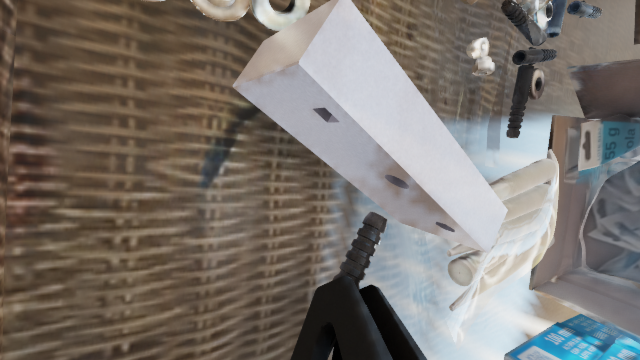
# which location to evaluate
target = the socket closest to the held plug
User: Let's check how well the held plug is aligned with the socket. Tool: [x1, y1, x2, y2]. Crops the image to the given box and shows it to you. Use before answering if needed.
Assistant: [310, 140, 450, 280]
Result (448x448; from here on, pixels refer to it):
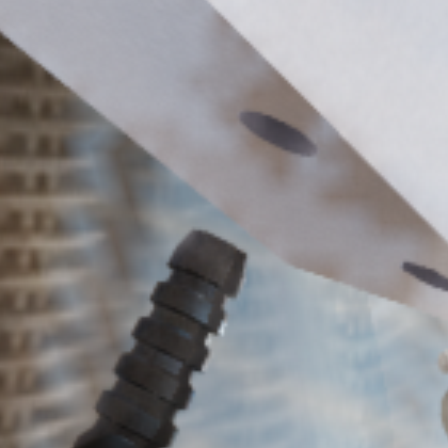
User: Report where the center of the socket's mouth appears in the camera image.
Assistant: [277, 133]
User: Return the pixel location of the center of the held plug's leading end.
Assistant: [220, 241]
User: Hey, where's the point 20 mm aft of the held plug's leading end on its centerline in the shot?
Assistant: [145, 398]
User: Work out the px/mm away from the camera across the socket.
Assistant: 2.5
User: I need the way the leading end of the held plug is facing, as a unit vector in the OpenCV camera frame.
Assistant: [0.46, -0.86, 0.21]
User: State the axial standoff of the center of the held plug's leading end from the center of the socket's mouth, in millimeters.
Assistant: 14.2 mm
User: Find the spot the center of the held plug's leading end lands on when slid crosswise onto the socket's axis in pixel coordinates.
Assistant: [221, 238]
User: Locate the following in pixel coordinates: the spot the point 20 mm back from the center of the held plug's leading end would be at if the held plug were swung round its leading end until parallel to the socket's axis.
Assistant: [138, 394]
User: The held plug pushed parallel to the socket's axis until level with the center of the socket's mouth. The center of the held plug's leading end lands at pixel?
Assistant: [275, 138]
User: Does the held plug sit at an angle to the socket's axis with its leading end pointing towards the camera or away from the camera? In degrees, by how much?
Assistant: away, 1°
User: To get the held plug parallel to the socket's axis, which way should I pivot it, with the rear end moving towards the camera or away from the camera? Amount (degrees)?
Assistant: away, 1°
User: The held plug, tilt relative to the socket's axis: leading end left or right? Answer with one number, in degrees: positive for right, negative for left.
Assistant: -3
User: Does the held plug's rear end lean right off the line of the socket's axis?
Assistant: yes
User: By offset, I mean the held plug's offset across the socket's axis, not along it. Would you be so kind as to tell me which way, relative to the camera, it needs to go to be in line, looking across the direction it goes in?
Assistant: Toward the camera
